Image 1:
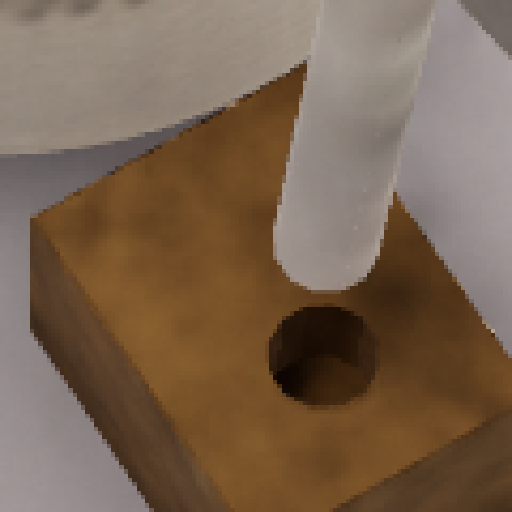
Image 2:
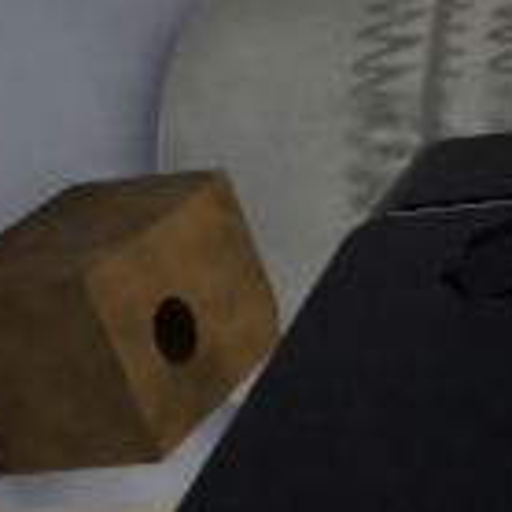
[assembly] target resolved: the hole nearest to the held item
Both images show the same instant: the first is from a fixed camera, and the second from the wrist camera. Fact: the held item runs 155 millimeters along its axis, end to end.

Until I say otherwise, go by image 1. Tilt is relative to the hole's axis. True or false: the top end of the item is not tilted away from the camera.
True
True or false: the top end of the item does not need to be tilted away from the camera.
False
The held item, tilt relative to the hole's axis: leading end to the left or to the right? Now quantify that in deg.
Left, 3°
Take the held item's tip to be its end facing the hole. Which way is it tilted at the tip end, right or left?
left
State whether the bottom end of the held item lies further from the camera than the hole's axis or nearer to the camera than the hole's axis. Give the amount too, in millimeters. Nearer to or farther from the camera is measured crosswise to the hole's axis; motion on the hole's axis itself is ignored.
Further, 2.7 mm
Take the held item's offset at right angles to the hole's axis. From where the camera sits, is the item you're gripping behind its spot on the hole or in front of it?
Behind
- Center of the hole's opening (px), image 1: (323, 356)
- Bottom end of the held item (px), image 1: (324, 249)
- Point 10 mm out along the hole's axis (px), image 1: (326, 304)
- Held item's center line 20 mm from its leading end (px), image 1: (345, 154)
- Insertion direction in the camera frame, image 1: [0.08, 0.39, 0.92]
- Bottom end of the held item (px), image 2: (293, 320)
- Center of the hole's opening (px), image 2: (175, 330)
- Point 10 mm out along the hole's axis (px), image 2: (249, 323)
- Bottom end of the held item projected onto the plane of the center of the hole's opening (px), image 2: (189, 330)
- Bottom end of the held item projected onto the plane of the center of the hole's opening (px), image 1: (319, 323)
